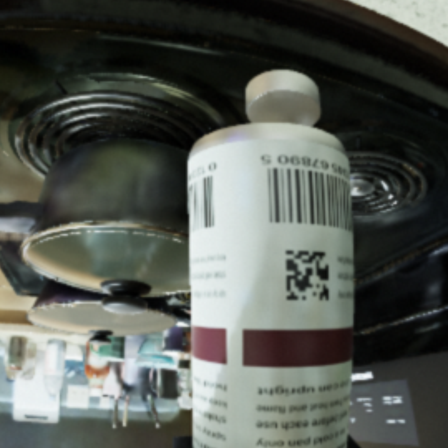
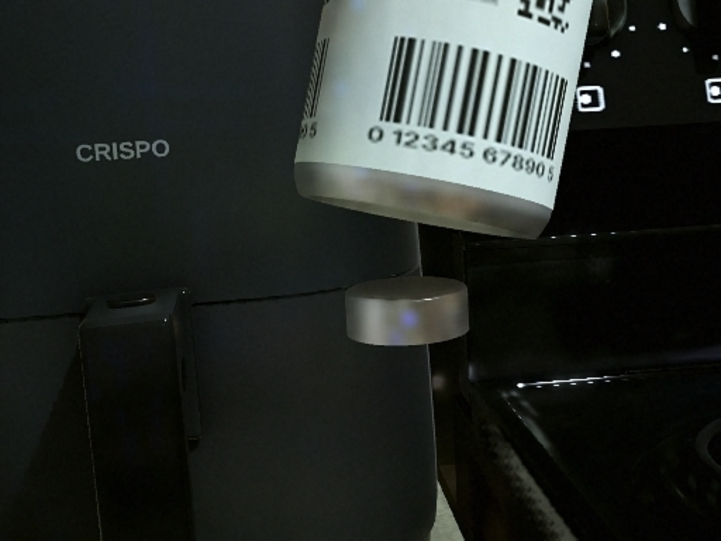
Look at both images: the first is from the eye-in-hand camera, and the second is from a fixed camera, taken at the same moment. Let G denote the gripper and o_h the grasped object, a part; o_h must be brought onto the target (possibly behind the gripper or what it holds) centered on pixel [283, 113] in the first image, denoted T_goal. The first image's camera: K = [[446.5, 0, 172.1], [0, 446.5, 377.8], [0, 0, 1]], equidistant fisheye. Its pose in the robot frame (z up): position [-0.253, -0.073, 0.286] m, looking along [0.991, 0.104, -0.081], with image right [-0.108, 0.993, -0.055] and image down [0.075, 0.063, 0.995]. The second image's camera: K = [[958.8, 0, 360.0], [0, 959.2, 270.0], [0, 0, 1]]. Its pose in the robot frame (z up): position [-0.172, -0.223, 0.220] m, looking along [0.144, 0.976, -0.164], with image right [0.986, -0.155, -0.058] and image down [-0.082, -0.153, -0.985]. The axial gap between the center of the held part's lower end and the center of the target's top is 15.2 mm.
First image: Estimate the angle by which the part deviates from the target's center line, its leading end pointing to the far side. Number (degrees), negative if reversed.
-16
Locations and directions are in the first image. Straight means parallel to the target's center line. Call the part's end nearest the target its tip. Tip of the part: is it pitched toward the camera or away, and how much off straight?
Toward, 16°
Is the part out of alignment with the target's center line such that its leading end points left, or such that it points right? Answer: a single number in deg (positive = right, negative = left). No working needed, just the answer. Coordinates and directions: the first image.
-1
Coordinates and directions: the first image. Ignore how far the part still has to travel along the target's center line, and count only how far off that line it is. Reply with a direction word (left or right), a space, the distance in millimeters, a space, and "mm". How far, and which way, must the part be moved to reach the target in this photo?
right 6 mm
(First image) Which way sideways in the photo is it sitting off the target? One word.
left
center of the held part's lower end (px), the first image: [267, 148]
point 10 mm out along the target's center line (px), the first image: [285, 136]
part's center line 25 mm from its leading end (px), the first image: [270, 220]
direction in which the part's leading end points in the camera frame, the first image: [-0.02, -0.98, -0.19]
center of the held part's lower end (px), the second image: [416, 217]
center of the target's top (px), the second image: [405, 286]
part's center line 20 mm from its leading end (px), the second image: [434, 120]
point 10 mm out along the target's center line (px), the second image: [403, 239]
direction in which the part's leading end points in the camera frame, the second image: [-0.18, 0.98, 0.02]
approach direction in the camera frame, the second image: [0.06, 0.98, 0.16]
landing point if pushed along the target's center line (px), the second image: [420, 290]
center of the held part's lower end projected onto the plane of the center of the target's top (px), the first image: [265, 113]
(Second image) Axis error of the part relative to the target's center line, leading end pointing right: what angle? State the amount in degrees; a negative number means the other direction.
-13
